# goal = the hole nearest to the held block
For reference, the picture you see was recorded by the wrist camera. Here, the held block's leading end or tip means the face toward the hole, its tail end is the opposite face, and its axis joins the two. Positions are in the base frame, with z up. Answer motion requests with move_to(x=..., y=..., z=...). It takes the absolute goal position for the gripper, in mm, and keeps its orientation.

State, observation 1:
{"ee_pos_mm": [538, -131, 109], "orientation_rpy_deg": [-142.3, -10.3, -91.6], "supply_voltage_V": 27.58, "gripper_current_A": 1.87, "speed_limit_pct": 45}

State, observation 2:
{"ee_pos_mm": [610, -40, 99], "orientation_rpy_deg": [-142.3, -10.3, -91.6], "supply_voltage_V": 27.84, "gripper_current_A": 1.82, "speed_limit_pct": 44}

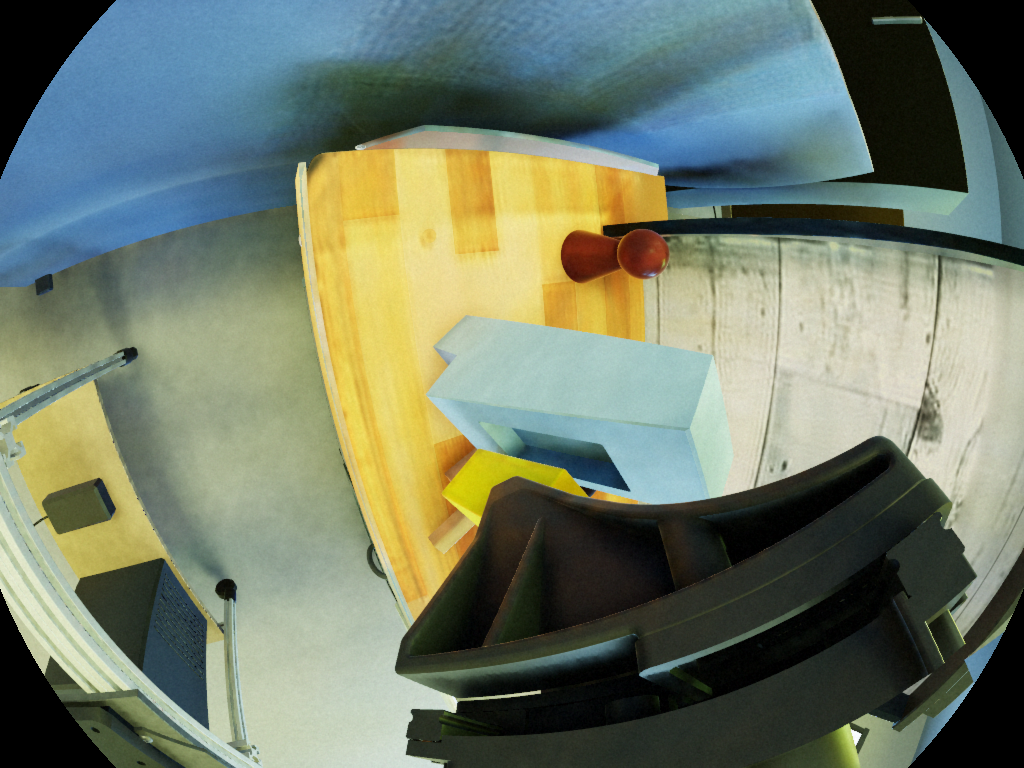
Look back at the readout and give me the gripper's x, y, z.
[610, -40, 99]
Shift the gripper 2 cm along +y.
move_to(x=610, y=-20, z=99)
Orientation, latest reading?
[-142.3, -10.3, -91.6]
